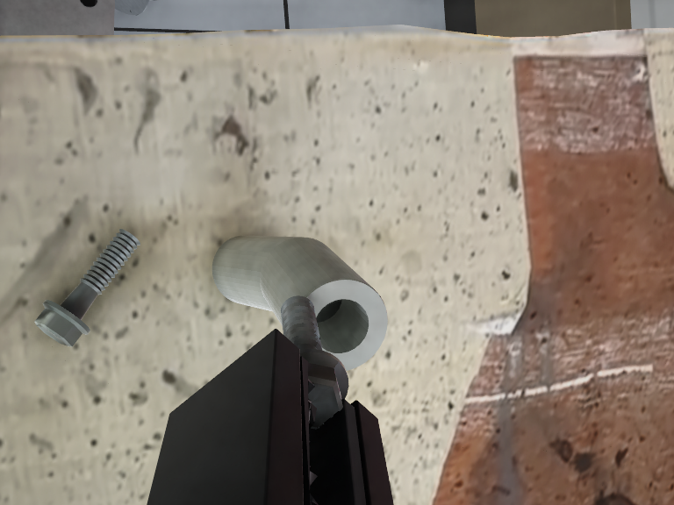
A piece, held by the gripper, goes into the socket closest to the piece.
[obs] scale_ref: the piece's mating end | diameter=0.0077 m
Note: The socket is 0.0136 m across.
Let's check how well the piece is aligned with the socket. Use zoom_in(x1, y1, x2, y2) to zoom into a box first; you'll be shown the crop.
zoom_in(160, 150, 420, 410)
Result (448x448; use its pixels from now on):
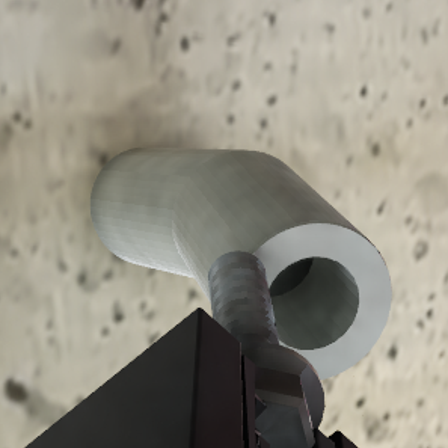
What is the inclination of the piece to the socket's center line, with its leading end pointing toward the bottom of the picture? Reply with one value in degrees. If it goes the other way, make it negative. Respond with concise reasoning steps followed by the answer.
Leading end at (237, 276)
30 mm back along its center line: (255, 401)
If it were straight, that would be at (298, 361)
The difference has a component of 38.2 px toward the bottom of the picture
At about 8.19 px/mm, that's 38.2 / 8.19 = 4.7 mm
Its tail end leans asin(4.7 / 30) = 9° that way, so its leading end points toward the top of the picture
Answer: -9
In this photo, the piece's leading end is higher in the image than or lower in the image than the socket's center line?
Higher
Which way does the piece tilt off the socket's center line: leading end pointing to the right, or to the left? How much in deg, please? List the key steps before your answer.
Leading end at (237, 276)
30 mm back along its center line: (255, 401)
If it were straight, that would be at (298, 361)
The difference has a component of 41.1 px to the left
At about 8.6 px/mm, that's 41.1 / 8.6 = 4.8 mm
Its tail end leans asin(4.8 / 30) = 9° that way, so its leading end points to the right
Answer: Right, 9 degrees
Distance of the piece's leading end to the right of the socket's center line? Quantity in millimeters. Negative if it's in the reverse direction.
-11.1
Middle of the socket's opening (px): (312, 303)
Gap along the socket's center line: 1.9 mm
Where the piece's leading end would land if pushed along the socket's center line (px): (233, 272)
